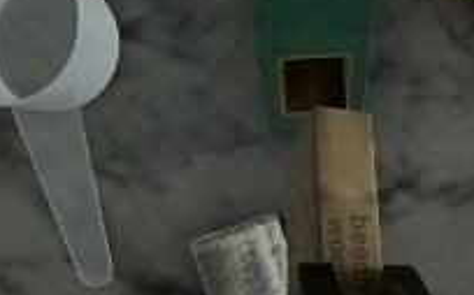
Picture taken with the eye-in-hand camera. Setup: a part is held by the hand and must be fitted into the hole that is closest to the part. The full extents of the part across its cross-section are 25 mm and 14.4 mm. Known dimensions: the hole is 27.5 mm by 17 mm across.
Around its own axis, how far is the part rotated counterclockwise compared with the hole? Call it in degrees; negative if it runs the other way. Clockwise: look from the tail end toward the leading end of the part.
-19

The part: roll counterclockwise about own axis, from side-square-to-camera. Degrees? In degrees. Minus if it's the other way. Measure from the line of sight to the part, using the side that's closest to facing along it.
-20

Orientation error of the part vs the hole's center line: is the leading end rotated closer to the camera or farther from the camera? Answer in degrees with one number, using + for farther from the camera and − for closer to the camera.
+5

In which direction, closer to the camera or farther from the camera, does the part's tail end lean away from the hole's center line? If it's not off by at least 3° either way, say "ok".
closer

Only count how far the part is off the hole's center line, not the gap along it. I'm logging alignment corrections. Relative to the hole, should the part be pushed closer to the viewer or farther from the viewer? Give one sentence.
It should be pushed farther from the viewer.

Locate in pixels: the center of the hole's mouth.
[314, 86]

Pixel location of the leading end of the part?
[325, 134]

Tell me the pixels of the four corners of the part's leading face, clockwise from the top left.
[313, 104], [371, 111], [335, 161], [283, 155]

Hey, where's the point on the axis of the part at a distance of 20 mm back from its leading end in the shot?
[328, 206]

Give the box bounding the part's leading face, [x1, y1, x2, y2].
[283, 104, 371, 161]

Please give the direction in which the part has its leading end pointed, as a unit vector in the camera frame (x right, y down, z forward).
[0.02, -0.91, 0.42]

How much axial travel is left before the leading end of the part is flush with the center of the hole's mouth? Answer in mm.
16.3 mm

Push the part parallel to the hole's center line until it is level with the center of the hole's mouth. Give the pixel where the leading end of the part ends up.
[323, 77]
